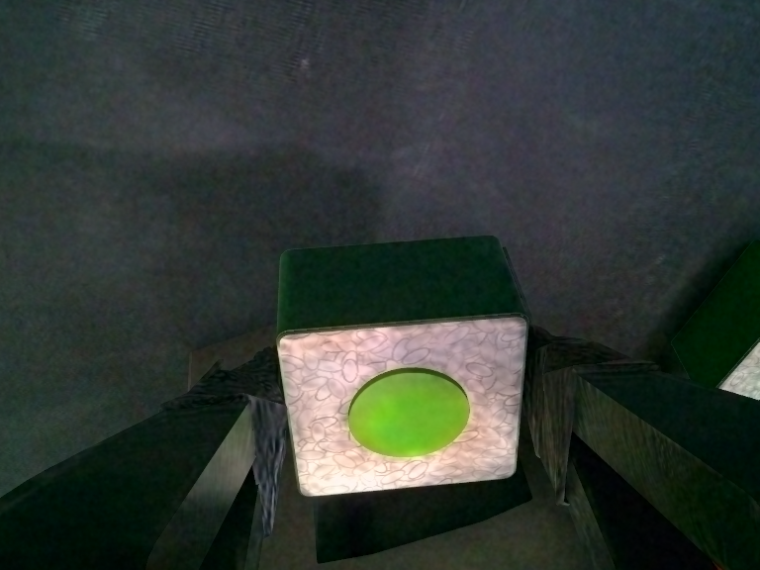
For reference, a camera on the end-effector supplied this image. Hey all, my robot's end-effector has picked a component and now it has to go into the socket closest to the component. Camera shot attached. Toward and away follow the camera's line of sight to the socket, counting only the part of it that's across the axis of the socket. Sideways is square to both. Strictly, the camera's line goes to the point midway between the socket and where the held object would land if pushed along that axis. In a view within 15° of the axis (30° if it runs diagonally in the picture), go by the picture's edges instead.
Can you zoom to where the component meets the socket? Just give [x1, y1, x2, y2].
[190, 140, 620, 570]
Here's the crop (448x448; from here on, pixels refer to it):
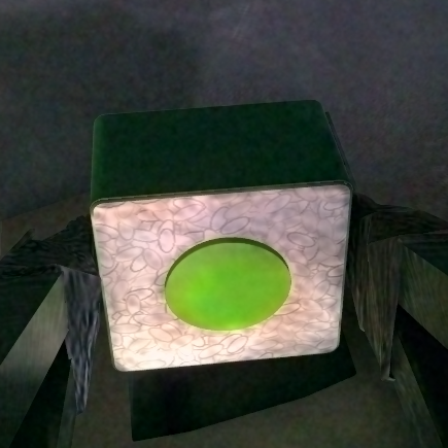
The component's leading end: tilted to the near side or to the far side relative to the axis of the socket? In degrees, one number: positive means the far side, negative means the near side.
0
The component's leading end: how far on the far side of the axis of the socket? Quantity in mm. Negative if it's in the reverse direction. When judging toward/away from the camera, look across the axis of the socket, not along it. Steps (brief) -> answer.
Leading end at [220, 315], socket at [232, 352]
Gap along the axis ≈ 9.4 mm
Pushed straight in, it lands at [235, 344]
Its miss has a component of 5.5 px to the far side
Scale that way ≈ 4.54 px/mm
Offset = 5.5 / 4.54 = 1.2 mm
Final answer: 1.2
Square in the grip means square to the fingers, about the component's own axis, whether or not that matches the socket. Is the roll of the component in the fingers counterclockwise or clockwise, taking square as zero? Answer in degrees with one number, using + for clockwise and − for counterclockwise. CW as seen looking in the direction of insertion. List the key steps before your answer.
Across its leading end, its midline runs from [113, 324] to [325, 305]
Square in the fingers, that would run from [113, 322] to [326, 307]
So it's rolled about 1° counterclockwise
Final answer: -1
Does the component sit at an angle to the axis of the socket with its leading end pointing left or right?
Left
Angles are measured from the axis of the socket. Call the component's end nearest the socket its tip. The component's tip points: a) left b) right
a
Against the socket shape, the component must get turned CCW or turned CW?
CCW
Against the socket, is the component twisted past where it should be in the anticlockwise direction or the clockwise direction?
clockwise
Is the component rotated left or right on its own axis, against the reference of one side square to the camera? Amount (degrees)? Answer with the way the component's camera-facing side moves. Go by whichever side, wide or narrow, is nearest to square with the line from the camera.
4 degrees right
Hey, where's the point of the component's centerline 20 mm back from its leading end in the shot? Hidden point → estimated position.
[217, 230]
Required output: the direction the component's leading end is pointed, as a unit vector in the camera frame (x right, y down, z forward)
[0.04, 0.79, 0.61]
